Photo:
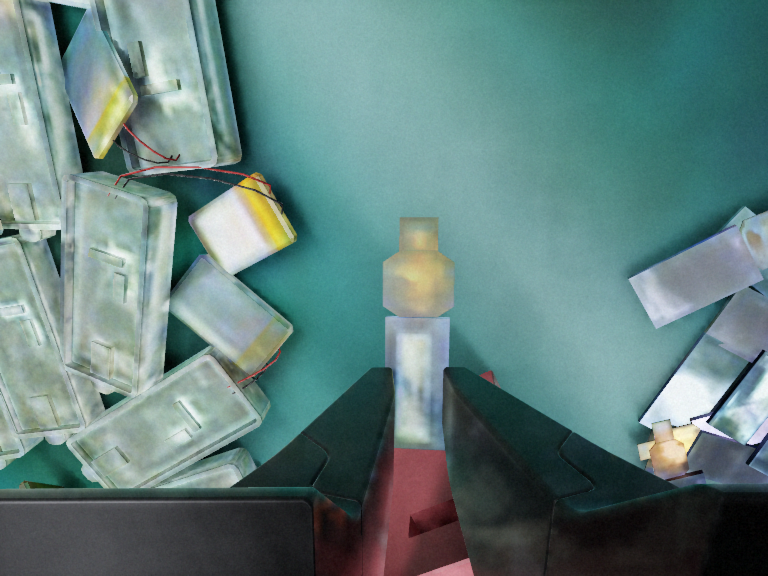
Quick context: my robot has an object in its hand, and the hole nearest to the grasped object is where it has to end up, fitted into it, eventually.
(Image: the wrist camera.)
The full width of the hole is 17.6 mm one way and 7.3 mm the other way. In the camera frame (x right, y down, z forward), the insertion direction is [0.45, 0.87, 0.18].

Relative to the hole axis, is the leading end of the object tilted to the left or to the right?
Left
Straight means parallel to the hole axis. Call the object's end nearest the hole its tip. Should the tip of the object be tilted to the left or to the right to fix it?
The tip should be tilted to the right.
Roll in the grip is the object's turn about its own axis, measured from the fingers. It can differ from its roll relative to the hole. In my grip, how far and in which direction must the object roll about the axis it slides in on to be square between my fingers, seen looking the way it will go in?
7° counterclockwise
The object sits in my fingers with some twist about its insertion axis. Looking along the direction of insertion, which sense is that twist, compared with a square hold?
Clockwise
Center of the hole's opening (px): (449, 511)
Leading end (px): (415, 447)
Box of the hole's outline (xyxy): [407, 485, 491, 538]
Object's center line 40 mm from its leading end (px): (417, 239)
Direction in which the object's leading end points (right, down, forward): [0.00, 0.99, 0.14]
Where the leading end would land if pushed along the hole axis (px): (449, 511)
